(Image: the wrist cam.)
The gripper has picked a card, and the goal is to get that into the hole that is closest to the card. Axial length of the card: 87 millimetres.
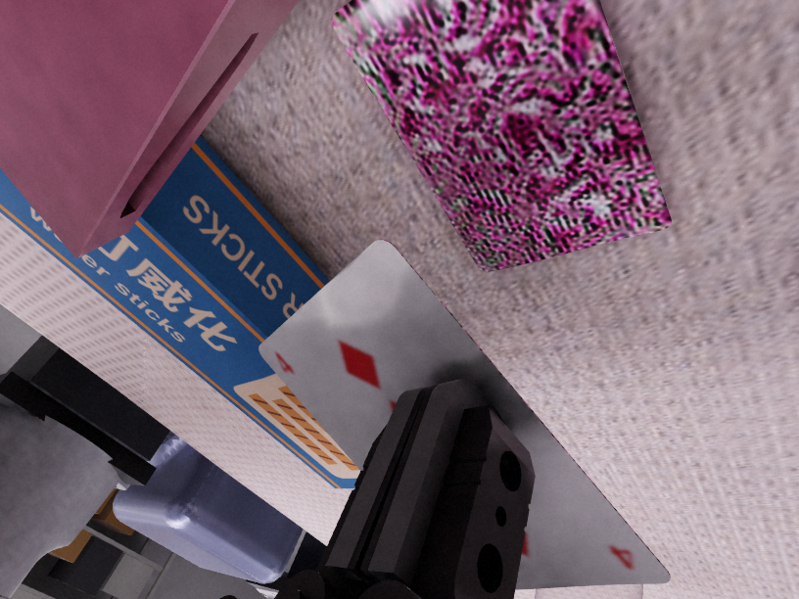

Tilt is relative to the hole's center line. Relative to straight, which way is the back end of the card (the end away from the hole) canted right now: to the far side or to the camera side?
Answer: Camera side
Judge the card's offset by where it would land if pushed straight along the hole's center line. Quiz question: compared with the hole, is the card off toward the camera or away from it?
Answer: Away from it
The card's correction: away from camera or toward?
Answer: Toward the camera.
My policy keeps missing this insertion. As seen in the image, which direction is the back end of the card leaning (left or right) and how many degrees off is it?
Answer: Right, 5 degrees
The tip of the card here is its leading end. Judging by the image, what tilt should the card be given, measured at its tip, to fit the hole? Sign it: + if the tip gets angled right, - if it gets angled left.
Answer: 5°
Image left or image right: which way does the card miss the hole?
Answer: Image right
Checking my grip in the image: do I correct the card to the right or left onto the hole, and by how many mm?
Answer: Left, 3 mm
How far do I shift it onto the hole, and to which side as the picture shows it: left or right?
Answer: 3 mm to the left
